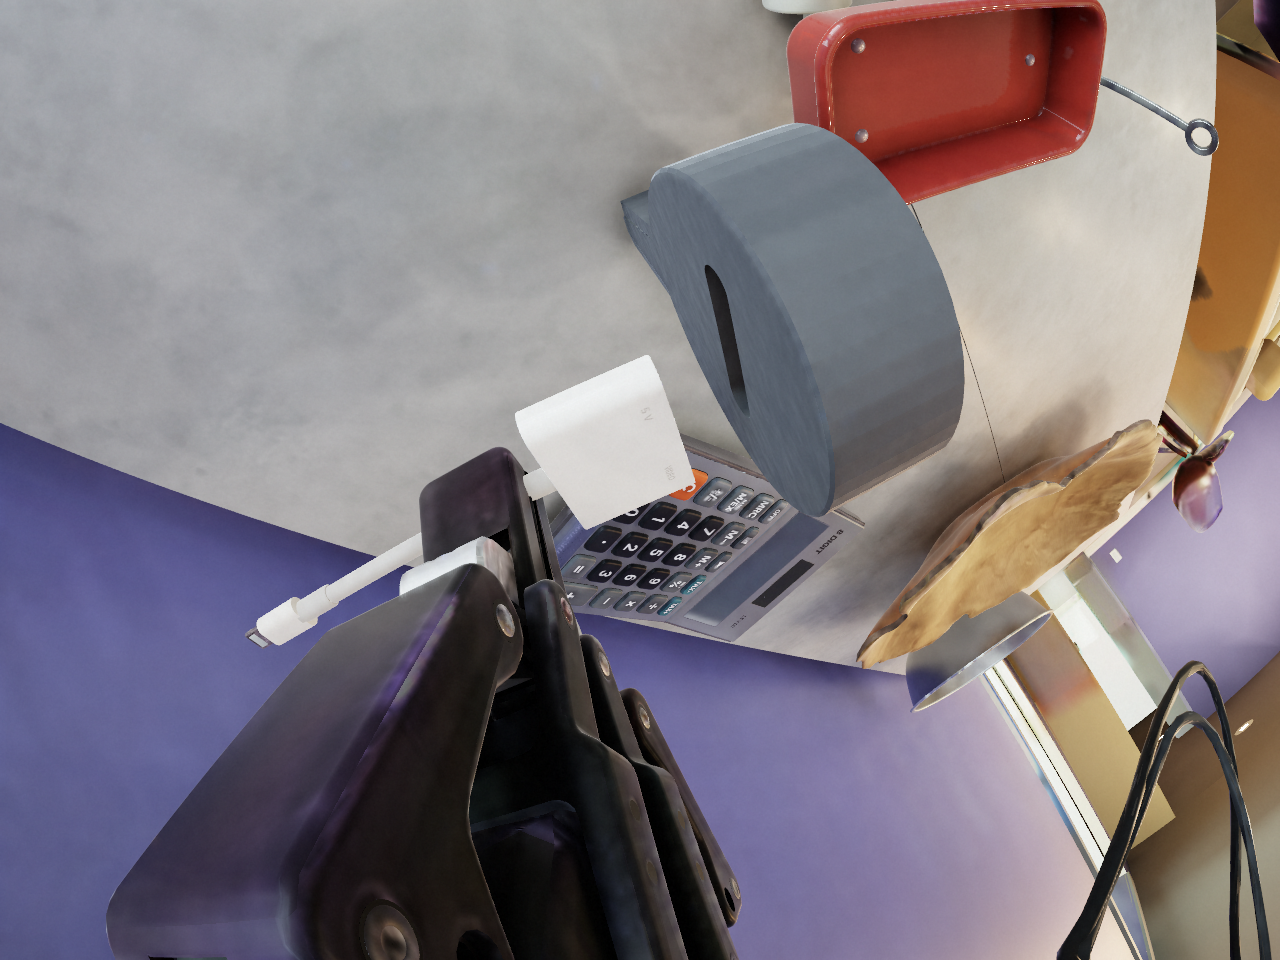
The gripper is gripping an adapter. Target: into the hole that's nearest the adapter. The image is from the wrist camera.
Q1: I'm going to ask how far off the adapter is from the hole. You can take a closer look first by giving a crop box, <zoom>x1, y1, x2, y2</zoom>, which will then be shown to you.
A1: <zoom>100, 180, 870, 950</zoom>
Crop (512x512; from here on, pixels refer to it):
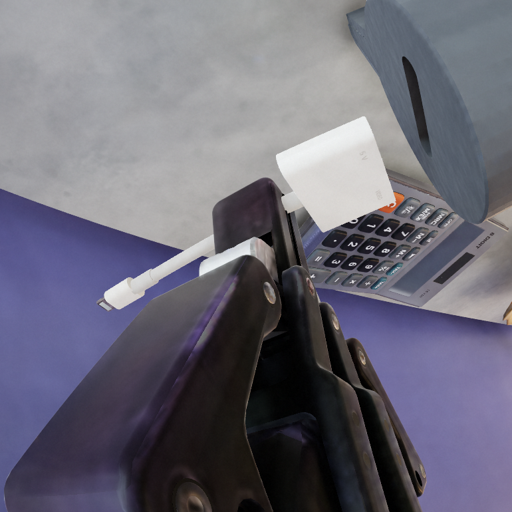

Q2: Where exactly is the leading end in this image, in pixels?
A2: (381, 162)

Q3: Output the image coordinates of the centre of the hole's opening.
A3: (418, 111)

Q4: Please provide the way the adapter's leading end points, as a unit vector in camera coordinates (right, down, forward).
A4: [0.92, -0.40, -0.03]

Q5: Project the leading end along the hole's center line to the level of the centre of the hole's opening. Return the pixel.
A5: (429, 140)

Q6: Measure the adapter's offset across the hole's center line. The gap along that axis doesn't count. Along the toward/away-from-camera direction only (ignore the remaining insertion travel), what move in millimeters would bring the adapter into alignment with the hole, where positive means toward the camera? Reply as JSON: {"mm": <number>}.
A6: {"mm": 3.3}

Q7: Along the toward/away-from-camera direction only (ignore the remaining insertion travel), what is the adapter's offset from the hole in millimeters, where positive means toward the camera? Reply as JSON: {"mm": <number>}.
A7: {"mm": -3.3}

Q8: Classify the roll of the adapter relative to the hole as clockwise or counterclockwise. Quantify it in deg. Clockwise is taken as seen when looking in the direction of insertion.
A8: 3.1° clockwise

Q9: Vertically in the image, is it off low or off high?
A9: Low

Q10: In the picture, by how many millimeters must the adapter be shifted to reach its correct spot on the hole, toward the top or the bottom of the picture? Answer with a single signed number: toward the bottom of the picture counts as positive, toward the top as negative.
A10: -9.0 mm

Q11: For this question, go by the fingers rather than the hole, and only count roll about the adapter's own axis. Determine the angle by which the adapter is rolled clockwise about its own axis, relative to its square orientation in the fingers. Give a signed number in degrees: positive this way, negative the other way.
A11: 4.1

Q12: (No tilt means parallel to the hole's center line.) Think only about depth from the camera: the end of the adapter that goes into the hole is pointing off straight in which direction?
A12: Toward the camera

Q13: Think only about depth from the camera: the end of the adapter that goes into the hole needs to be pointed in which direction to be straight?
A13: Away from the camera
